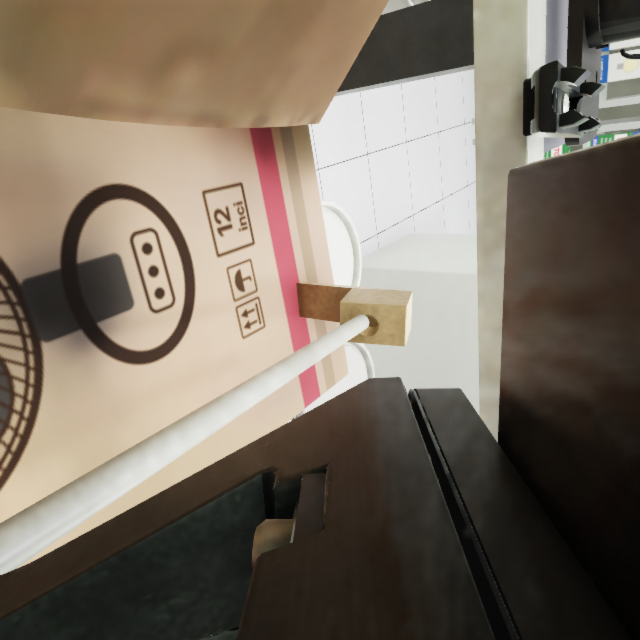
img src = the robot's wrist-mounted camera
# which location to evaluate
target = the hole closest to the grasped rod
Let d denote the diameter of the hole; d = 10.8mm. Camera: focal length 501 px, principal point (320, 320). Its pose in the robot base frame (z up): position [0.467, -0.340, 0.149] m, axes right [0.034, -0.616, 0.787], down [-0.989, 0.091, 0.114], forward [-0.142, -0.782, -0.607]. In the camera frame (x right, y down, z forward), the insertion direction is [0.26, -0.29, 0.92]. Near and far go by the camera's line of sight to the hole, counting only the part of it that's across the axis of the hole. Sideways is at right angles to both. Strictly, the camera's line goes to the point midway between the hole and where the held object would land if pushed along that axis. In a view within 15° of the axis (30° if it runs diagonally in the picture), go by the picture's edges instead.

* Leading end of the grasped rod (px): (361, 322)
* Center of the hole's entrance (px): (367, 325)
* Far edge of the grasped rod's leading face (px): (358, 328)
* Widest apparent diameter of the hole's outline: 23 px
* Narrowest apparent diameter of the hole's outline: 21 px
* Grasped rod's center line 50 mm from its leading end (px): (321, 347)
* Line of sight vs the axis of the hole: 20 deg
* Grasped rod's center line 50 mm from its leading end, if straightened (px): (337, 360)
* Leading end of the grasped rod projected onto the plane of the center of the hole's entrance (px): (362, 320)

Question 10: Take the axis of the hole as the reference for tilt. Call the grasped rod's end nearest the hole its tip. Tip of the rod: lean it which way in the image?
Left

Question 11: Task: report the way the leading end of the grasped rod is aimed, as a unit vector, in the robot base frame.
[0.08, -0.96, -0.26]

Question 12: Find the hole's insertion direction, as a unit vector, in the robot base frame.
[0.16, -0.91, -0.39]

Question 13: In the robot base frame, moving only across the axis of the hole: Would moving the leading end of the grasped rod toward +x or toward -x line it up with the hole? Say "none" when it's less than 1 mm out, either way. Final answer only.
-x

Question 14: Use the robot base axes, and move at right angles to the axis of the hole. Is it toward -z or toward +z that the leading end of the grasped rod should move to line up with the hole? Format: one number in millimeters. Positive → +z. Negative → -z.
2.0

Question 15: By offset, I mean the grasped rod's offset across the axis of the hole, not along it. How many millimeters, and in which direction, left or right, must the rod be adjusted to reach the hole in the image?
3.2 mm, right

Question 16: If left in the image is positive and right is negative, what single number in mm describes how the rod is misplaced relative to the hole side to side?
+3.2 mm

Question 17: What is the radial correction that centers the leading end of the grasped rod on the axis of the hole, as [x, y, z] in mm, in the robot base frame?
[-2.4, -1.3, 2.0]

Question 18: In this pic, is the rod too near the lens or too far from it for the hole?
Too near

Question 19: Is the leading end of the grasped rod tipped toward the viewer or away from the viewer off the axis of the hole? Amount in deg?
Away, 1 deg
